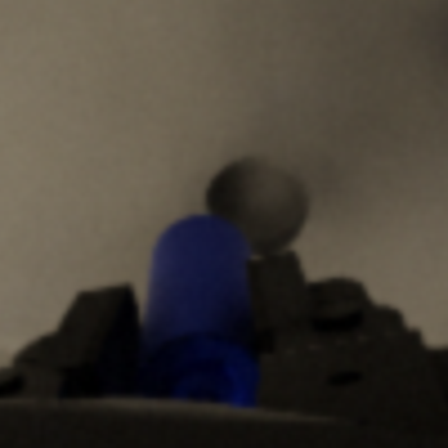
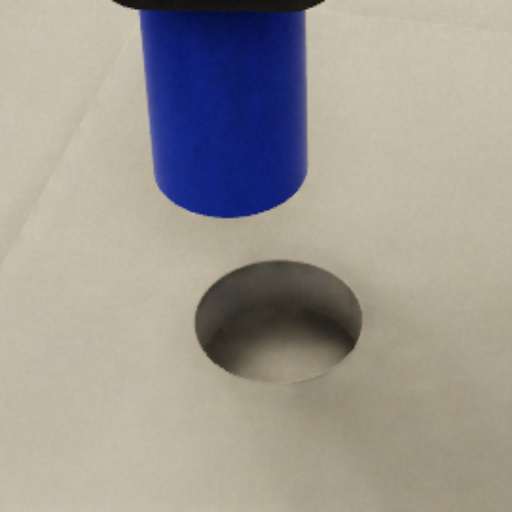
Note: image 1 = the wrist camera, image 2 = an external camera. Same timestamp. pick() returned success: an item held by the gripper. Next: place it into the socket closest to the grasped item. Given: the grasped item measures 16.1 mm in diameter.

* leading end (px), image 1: (202, 263)
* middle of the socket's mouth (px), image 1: (256, 207)
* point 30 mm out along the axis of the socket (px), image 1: (265, 267)
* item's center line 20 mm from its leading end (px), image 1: (202, 309)
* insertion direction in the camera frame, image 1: [-0.01, -0.15, 0.99]
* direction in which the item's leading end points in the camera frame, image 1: [-0.02, -0.14, 0.99]
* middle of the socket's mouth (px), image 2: (278, 318)
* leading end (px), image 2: (230, 168)
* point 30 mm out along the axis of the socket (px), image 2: (267, 91)
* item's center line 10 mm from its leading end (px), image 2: (226, 93)
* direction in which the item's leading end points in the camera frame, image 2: [0.05, 0.80, 0.60]
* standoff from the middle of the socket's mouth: 12.3 mm
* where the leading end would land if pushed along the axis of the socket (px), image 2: (236, 254)
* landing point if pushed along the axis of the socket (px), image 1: (202, 238)
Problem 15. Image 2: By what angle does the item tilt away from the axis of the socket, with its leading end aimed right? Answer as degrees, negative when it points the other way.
-0.7
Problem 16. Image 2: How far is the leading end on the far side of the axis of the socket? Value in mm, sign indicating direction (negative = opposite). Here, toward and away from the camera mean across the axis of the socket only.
9.9
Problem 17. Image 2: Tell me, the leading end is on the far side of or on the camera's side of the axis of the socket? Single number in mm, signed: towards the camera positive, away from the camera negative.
-9.9
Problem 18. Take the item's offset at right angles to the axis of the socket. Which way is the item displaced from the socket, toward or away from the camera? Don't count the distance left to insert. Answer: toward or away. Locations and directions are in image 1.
away
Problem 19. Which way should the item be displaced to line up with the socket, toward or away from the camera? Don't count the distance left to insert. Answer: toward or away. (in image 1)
toward
